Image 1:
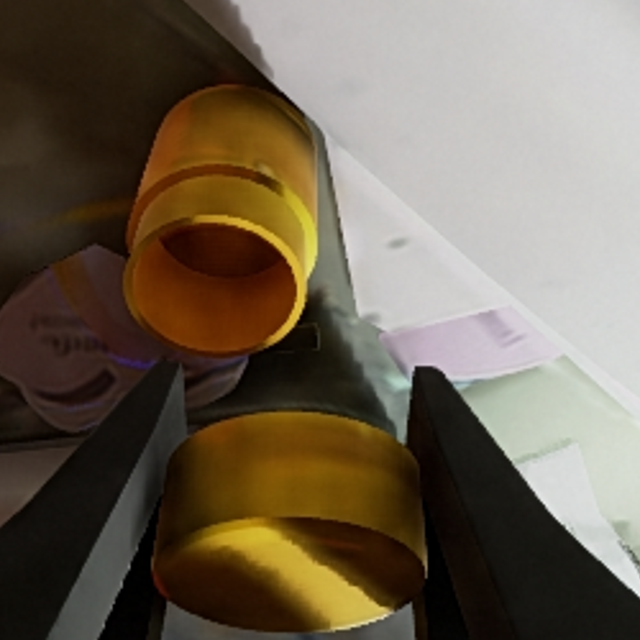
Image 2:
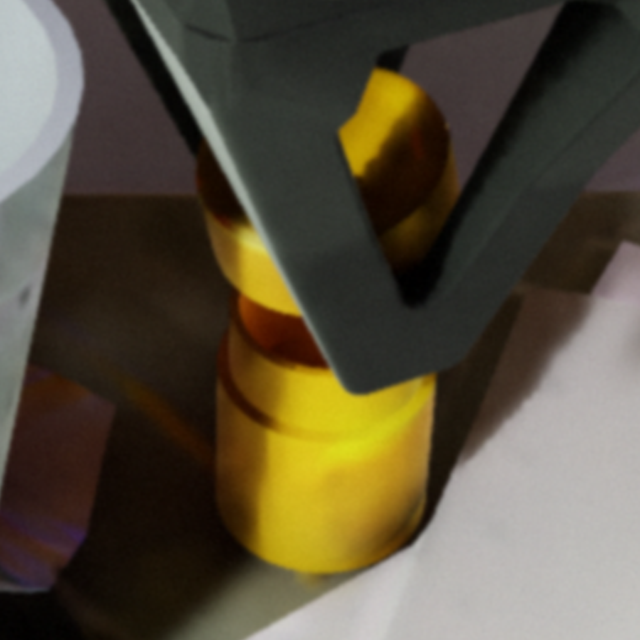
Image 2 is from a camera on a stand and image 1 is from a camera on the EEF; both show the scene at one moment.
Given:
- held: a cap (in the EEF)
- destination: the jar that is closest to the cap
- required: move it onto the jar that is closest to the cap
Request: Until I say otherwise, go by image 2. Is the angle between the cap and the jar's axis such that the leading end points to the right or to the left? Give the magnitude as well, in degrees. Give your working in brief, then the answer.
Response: Leading end at [337, 219]
10 mm back along its center line: [323, 159]
If it were straight, that would be at [340, 153]
The difference has a component of 16.9 px to the left
At about 9.12 px/mm, that's 16.9 / 9.12 = 1.9 mm
Its rear end leans asin(1.9 / 10) = 11° that way, so its leading end points to the right
So: 11° right
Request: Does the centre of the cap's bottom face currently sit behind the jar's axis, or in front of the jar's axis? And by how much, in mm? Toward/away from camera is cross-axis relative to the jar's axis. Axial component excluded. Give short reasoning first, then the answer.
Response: Image 2: leading end at [337, 219], jar at [329, 304]
Image 1: leading end at [293, 480], jar at [215, 290]
Let g be the gap along the axis, d the offset away from image 2's camera, and s the offset to the right in image 2
s ≈ 0.4 mm
In image 2 it looks 9.6 mm out along the axis: 0.71 g + 0.71 d = 9.6
In image 1 it looks 12.1 mm across the axis (right is positive): -0.94 d + 0.33 s = 12.1
Solving: g = 26.3 mm, d = -12.7 mm
So: 12.7 mm in front
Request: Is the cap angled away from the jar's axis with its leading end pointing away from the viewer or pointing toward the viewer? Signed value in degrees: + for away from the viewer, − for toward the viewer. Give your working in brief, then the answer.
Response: If it were straight, the cap would be seen about 47° from end-on
It's seen about 42° from end-on
Its rear end leans 47 - 42 = 5° toward the viewer, so its leading end points away from the viewer
So: 5
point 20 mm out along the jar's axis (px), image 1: [196, 401]
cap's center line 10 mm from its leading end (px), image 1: [290, 572]
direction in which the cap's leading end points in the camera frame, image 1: [-0.01, -0.66, 0.75]
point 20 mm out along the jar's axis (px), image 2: [335, 184]
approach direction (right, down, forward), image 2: [-0.06, 0.68, 0.73]
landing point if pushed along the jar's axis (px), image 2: [329, 379]
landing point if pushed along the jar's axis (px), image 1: [298, 323]
